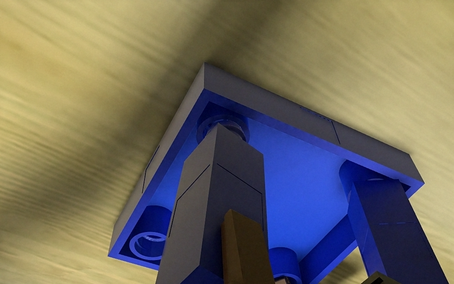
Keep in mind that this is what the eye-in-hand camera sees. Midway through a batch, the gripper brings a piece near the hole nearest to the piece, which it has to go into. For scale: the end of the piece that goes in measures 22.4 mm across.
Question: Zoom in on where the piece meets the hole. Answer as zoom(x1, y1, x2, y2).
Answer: zoom(150, 50, 370, 270)
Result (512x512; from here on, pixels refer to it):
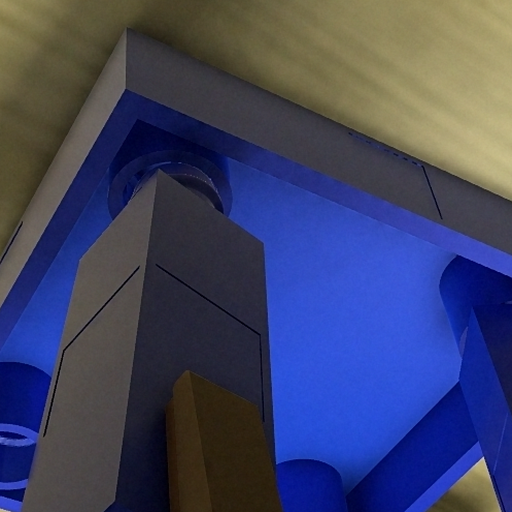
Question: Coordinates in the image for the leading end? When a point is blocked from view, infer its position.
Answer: (175, 198)
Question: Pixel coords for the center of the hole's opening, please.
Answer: (170, 201)
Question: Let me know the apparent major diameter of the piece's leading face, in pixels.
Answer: 84 px
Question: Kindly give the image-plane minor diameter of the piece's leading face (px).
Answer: 72 px
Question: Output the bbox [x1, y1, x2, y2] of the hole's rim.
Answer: [121, 162, 218, 239]
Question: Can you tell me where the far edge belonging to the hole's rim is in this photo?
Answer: (171, 239)
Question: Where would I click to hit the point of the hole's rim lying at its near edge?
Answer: (168, 161)
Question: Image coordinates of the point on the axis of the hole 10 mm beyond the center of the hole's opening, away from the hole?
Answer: (171, 226)
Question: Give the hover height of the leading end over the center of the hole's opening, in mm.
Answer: 6 mm
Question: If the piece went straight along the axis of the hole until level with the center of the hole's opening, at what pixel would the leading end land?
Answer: (174, 183)
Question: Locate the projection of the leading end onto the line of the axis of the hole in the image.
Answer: (170, 216)
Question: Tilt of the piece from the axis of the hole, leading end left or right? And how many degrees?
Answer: Right, 4°
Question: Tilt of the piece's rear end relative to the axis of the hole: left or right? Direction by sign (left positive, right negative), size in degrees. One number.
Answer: 4
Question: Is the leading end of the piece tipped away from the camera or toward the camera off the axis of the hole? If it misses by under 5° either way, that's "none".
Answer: Away
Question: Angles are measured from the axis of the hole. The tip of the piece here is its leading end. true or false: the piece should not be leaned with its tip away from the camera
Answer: true
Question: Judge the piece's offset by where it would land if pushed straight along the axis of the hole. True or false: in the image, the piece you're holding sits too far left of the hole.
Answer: False
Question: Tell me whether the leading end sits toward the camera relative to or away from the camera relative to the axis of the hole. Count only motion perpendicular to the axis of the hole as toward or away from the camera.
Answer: Toward
